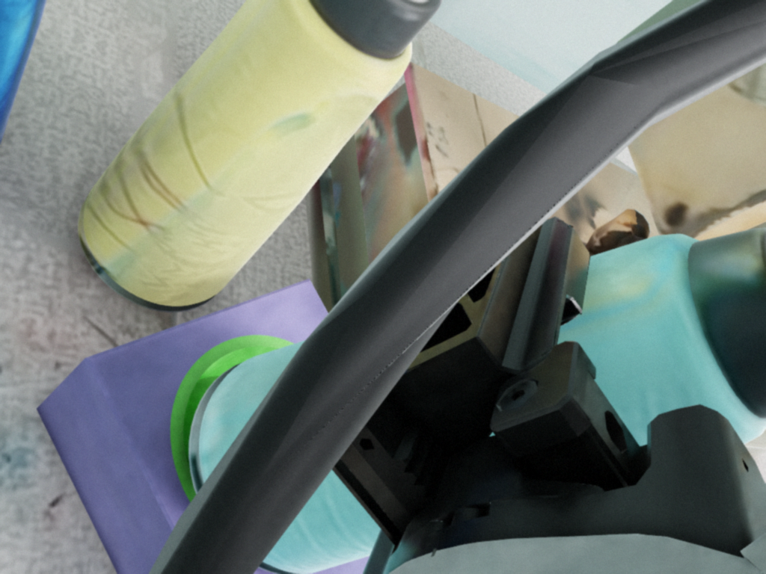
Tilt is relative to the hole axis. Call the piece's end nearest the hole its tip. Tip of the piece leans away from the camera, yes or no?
No

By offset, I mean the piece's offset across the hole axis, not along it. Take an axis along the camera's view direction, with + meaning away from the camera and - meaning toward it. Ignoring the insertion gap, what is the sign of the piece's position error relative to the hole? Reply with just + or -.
-

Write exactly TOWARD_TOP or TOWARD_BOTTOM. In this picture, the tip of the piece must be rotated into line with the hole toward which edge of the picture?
TOWARD_BOTTOM

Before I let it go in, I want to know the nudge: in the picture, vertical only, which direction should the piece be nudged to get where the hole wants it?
Up

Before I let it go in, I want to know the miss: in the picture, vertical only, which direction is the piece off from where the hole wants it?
Down

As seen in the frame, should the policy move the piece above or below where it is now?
Above
